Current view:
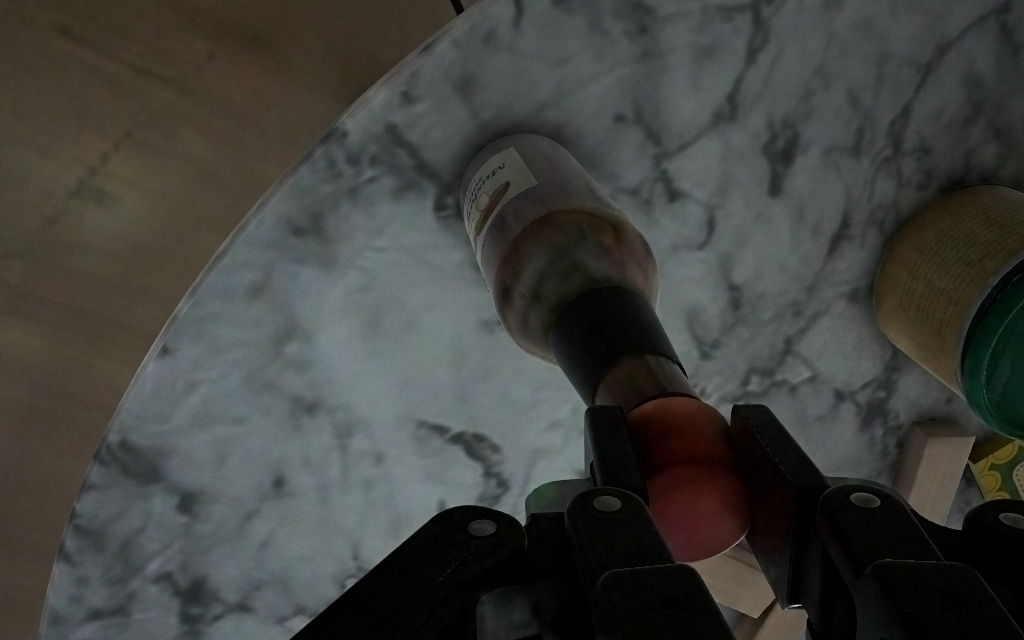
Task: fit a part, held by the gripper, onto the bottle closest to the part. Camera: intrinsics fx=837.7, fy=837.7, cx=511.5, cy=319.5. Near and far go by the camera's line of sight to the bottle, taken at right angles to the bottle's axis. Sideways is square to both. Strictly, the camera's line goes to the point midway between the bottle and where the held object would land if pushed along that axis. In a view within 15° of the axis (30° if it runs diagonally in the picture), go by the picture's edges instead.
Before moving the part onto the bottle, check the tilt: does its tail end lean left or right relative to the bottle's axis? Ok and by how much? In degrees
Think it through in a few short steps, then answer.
Leading end at [670, 448]
10 mm back along its center line: [678, 480]
If it were straight, that would be at [687, 477]
The difference has a component of 9.1 px left
At about 5.28 px/mm, that's 9.1 / 5.28 = 1.7 mm
Its tail end leans asin(1.7 / 10) = 10° that way, so its leading end points right
Answer: 10 degrees left
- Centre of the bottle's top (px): [665, 437]
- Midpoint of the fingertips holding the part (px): [671, 449]
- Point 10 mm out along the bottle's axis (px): [681, 465]
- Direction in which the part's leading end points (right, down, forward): [0.01, -0.47, 0.88]
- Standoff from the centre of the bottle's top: 4.3 mm
